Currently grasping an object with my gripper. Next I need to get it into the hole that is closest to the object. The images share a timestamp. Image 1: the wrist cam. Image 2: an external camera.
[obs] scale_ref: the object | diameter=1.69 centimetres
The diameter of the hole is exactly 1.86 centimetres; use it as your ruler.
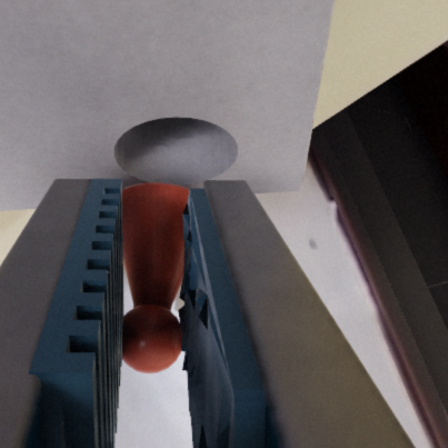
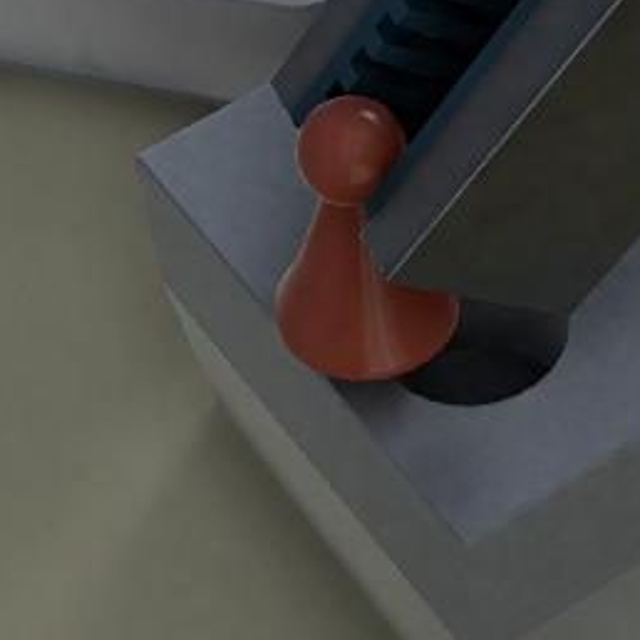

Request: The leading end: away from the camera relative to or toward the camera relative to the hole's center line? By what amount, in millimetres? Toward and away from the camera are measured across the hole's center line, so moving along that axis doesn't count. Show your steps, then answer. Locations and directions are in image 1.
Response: Image 1: leading end at [160, 208], hole at [175, 154]
Image 2: leading end at [367, 316], hole at [470, 325]
Let g be the gap along the axis, d the offset away from image 1's camera, and s the offset to the right in image 1
s ≈ -2.5 mm
In image 1 it looks 8.7 mm out along the axis: 0.84 g + 0.54 d + 0.01 s = 8.7
In image 2 it looks -9.4 mm across the axis (right is positive): -0.92 d + 0.38 s = -9.4
Solving: g = 4.5 mm, d = 9.2 mm
So: 9.2 mm away
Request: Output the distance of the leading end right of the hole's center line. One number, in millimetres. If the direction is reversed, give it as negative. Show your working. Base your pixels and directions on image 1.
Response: Leading end at [160, 208], hole at [175, 154]
Gap along the axis ≈ 4.5 mm
Pushed straight in, it lands at [160, 184]
Its miss has a component of 15.6 px left
Scale that way ≈ 6.29 px/mm
Offset = 15.6 / 6.29 = 2.5 mm
So: -2.5
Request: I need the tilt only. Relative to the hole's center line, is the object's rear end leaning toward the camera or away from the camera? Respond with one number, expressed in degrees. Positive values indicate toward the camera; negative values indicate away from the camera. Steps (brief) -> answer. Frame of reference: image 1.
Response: If it were straight, the object would be seen about 63° from end-on
It's seen about 60° from end-on
Its rear end leans 63 - 60 = 3° toward the camera, so its leading end points away from the camera
So: 3
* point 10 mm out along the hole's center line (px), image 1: [176, 213]
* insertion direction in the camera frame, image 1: [0.00, -0.89, 0.45]
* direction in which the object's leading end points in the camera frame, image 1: [0.07, -0.87, 0.49]
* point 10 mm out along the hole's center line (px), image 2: [463, 259]
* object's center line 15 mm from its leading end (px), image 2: [356, 203]
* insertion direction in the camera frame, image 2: [0.09, 0.59, 0.80]
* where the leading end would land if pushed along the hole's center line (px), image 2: [372, 345]
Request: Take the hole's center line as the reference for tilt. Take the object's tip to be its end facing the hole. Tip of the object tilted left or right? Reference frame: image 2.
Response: Left
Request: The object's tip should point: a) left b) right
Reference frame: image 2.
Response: b
